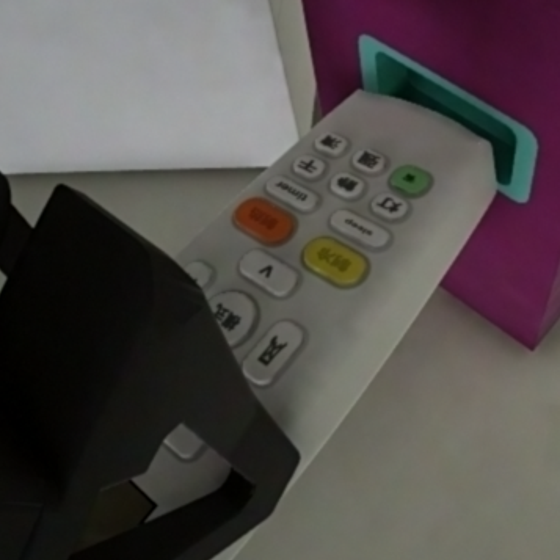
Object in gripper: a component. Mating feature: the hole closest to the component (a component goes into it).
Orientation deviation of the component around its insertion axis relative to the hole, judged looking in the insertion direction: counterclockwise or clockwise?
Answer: counterclockwise
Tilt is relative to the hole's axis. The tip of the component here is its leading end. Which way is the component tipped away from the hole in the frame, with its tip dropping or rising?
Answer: rising
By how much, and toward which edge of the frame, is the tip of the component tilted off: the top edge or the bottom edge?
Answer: 4° toward the top edge
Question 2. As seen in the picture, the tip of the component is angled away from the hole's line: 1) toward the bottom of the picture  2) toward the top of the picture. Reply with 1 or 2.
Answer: 2
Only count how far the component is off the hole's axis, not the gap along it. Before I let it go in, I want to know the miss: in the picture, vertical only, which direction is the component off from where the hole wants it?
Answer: Down
